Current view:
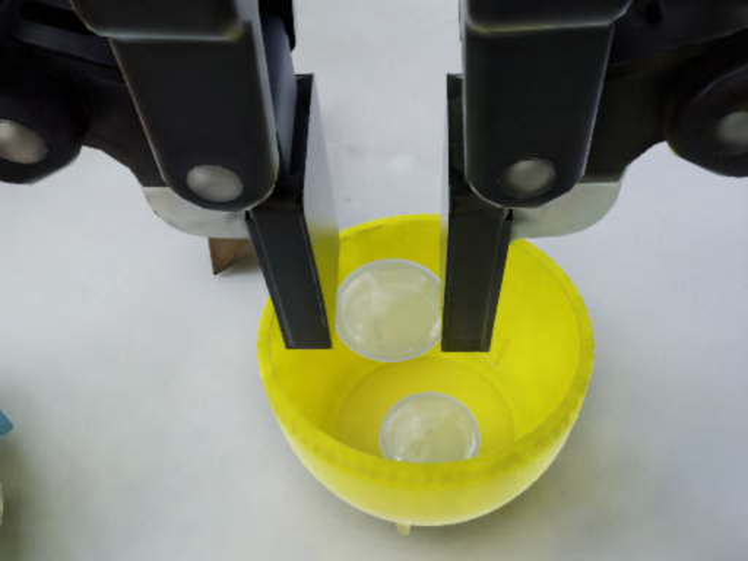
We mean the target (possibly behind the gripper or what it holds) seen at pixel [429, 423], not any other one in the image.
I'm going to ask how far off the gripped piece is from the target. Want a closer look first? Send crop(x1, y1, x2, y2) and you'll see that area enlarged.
crop(190, 220, 530, 560)
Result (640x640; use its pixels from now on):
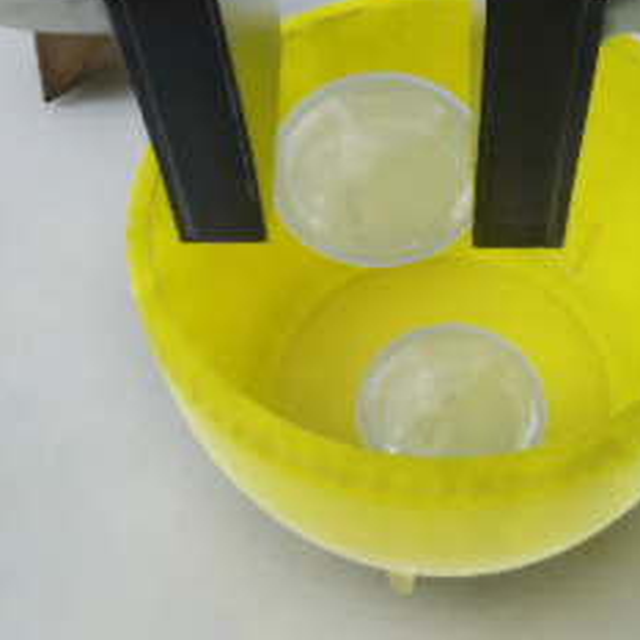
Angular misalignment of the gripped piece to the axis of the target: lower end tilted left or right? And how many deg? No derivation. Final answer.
0°
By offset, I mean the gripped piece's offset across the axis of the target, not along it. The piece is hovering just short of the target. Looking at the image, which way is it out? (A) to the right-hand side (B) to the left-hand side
B
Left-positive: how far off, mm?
6 mm
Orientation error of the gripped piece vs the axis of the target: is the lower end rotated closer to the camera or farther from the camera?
Closer
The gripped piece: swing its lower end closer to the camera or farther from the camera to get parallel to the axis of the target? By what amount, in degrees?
Farther, 3°
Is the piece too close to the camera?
Yes.
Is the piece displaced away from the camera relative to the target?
No
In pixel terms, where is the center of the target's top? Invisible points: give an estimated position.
x=450, y=382
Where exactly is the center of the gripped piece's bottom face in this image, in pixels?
x=381, y=187
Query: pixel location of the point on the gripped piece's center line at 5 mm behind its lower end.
x=378, y=145
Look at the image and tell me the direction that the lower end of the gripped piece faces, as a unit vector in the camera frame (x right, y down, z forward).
[0.05, 0.72, 0.70]
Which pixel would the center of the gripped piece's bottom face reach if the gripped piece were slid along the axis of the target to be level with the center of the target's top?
x=393, y=399
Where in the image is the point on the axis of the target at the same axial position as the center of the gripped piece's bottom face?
x=450, y=167
